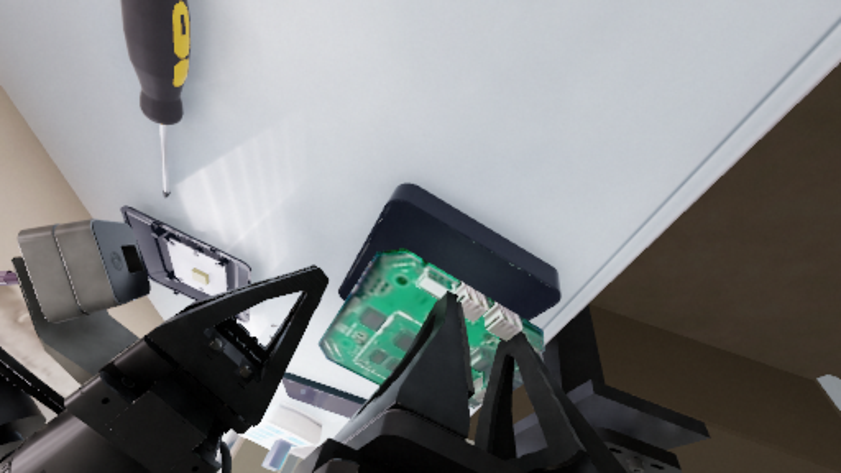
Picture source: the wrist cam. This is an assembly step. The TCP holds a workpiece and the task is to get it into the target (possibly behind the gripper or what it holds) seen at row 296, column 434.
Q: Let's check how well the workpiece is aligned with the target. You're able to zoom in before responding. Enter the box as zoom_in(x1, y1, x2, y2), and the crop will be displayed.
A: zoom_in(220, 13, 680, 473)
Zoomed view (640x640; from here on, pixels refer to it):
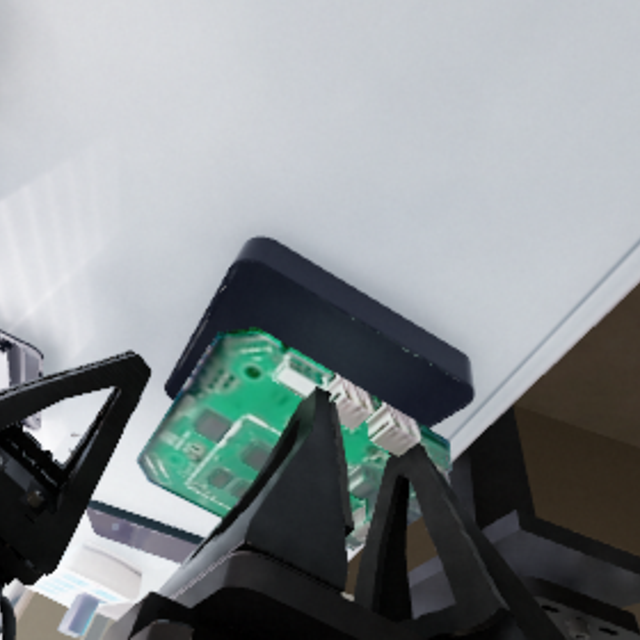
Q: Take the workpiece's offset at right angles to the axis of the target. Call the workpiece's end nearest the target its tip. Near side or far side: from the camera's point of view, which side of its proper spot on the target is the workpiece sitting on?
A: Far side
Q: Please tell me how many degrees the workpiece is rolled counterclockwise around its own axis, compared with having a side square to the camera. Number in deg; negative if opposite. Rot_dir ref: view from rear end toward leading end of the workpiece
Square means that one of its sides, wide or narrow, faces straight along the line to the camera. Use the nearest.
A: -24
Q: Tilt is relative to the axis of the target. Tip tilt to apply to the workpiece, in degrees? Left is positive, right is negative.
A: -4°
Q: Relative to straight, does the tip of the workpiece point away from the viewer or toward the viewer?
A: away
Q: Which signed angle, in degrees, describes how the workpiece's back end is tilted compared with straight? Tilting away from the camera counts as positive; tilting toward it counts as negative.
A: -11°
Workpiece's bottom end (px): [282, 461]
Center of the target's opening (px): [298, 394]
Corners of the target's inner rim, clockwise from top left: [242, 252], [482, 394], [334, 484], [162, 394]
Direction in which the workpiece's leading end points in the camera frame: [0.15, -0.50, 0.85]
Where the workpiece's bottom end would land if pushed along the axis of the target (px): [297, 404]
